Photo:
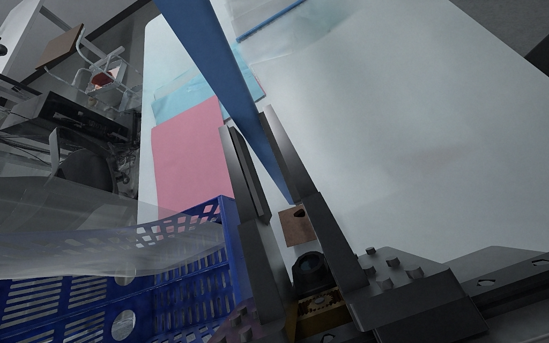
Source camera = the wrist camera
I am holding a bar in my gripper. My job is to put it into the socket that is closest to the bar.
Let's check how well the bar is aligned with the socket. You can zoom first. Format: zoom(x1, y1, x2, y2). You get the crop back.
zoom(240, 150, 340, 250)
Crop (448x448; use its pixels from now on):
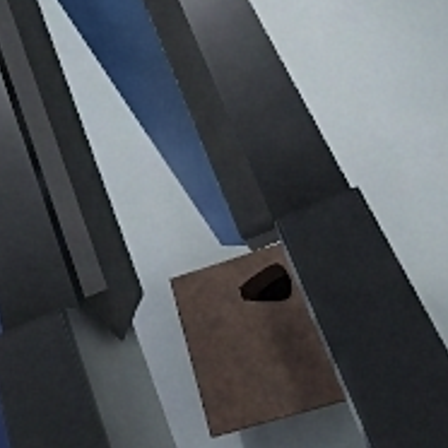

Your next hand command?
Tilt the bar's tail end 5° to the left and 4° toward the bottom of the picture, pivoting on its leading end. Shift the bar 2 mm to the right and 13 mm toward the bottom of the picture. Then slide it straight in.
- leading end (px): (239, 235)
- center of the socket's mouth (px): (265, 286)
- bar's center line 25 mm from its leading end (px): (228, 215)
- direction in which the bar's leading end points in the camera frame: [0.22, 0.39, 0.89]

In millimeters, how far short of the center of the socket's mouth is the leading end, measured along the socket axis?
Hard to tell from nearly end-on: roughly 14 to 43 mm. A look from the side would settle it.
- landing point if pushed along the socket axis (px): (258, 248)
